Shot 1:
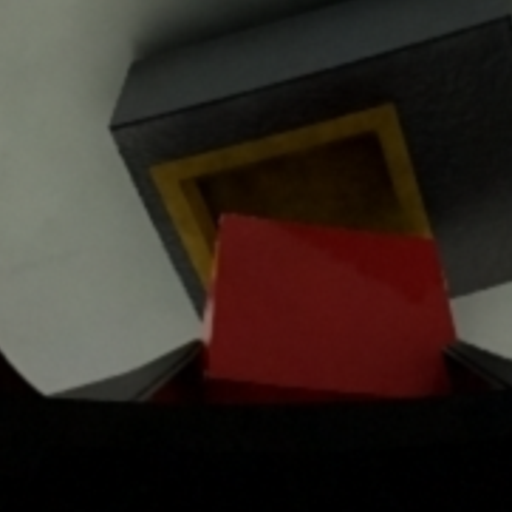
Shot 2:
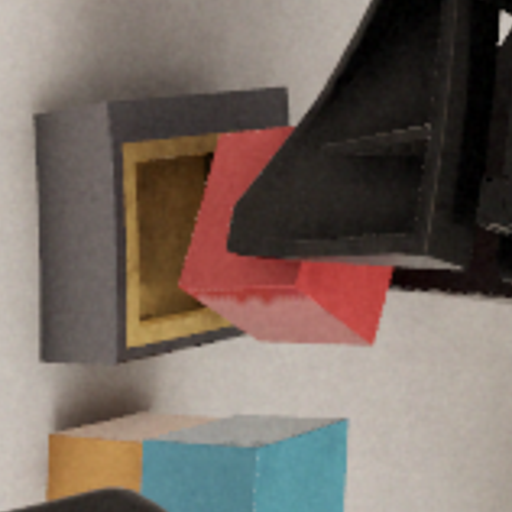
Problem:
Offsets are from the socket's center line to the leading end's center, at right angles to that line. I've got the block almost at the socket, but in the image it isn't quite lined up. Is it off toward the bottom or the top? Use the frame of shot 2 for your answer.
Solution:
bottom
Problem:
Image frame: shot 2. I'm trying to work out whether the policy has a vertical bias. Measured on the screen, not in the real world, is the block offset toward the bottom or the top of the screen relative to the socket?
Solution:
Bottom
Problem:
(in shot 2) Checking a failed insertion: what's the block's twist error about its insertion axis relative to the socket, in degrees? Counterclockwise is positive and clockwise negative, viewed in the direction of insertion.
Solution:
-27°
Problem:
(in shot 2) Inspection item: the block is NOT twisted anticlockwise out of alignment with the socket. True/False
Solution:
True
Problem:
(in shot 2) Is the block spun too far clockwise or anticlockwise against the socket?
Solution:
clockwise
